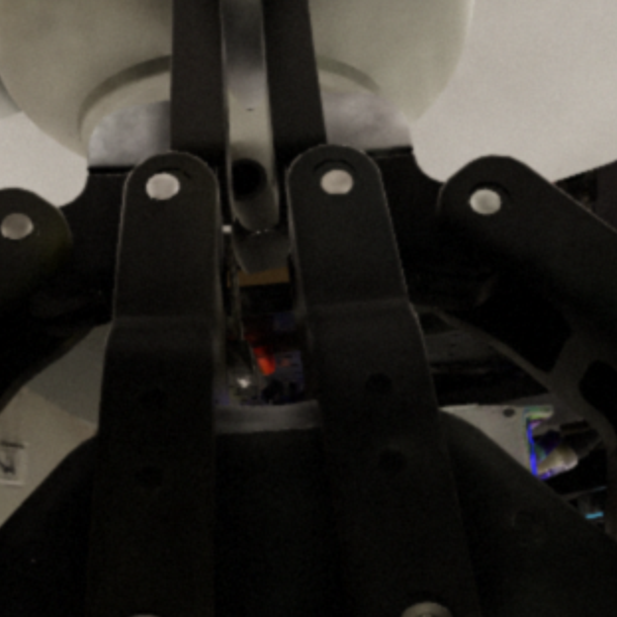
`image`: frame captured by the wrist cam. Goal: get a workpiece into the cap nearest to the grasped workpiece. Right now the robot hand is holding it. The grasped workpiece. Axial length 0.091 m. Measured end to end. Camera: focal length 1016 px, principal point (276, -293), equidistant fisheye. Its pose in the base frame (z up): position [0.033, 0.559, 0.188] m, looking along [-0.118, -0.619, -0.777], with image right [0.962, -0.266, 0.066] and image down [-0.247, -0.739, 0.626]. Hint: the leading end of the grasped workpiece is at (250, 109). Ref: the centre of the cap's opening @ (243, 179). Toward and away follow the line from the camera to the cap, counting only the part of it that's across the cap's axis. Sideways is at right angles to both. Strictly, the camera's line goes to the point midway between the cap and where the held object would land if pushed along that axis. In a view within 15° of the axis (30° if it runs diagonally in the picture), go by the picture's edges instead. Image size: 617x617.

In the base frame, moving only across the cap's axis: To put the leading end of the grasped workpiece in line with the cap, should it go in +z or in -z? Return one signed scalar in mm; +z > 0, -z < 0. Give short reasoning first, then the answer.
Move right ≈ -7.2 mm, along [0.94, -0.09, -0.33]
Move away from the camera ≈ 0.7 mm, along [-0.33, 0.02, -0.94]
z: -7.2 × -0.33 + 0.7 × -0.94 = 1.7 mm
Answer: 1.7

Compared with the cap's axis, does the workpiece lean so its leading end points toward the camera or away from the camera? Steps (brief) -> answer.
Leading end at (250, 109)
30 mm back along its center line: (243, 24)
If it were straight, that would be at (213, 25)
The difference has a component of 10.0 px toward the camera
At about 4.95 px/mm, that's 10.0 / 4.95 = 2.0 mm
Its rear end leans asin(2.0 / 30) = 4° that way, so its leading end points away from the camera
Answer: away

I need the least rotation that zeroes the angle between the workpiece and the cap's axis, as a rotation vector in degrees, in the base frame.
[-1, 0, 9]

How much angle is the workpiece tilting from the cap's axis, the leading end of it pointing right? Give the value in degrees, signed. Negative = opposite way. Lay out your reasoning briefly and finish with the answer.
Leading end at (250, 109)
30 mm back along its center line: (243, 24)
If it were straight, that would be at (213, 25)
The difference has a component of 27.5 px right
At about 6.09 px/mm, that's 27.5 / 6.09 = 4.5 mm
Its rear end leans asin(4.5 / 30) = 9° that way, so its leading end points left
Answer: -9

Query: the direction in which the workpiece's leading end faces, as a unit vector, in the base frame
[-0.25, -0.97, -0.01]

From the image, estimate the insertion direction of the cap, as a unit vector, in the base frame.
[-0.09, -1.00, 0.01]

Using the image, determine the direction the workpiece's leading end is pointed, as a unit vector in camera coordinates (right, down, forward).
[0.01, 0.77, 0.63]

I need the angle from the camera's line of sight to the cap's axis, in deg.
27°

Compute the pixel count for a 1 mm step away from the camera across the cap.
4.2

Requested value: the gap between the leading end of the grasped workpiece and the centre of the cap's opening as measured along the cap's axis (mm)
26.7 mm

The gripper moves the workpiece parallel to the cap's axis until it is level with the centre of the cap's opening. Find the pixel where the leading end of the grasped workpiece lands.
(275, 167)
